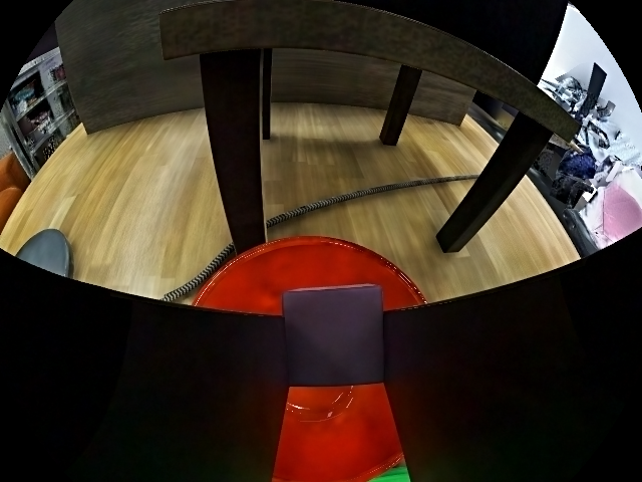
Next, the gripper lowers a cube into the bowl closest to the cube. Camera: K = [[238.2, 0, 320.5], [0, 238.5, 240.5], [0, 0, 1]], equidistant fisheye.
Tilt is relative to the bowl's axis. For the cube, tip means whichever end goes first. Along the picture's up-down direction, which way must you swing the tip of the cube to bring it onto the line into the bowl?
Downward
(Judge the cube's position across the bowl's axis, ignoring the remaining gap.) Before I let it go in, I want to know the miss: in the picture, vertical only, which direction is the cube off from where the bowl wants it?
Up
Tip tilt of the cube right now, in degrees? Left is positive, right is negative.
-11.5°
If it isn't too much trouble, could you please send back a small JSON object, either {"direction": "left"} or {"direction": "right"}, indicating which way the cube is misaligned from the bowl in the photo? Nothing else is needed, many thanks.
{"direction": "right"}
